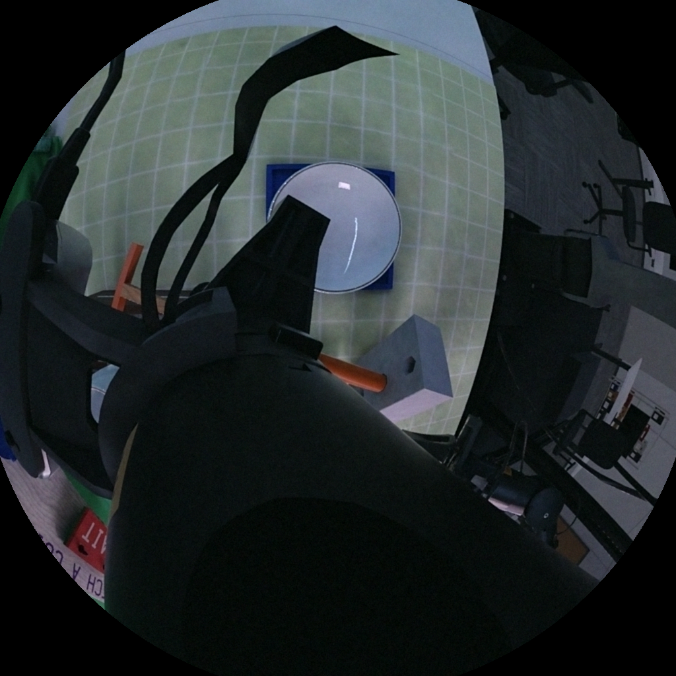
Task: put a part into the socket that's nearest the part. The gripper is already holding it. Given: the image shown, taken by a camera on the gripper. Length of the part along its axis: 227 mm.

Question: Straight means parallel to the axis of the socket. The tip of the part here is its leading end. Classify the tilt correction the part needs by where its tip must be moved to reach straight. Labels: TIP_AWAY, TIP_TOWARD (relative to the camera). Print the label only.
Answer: TIP_TOWARD
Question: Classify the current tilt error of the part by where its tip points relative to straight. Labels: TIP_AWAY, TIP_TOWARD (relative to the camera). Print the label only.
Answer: TIP_AWAY
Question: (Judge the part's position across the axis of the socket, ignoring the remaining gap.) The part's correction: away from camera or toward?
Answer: Away from the camera.
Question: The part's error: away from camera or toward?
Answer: Toward the camera.
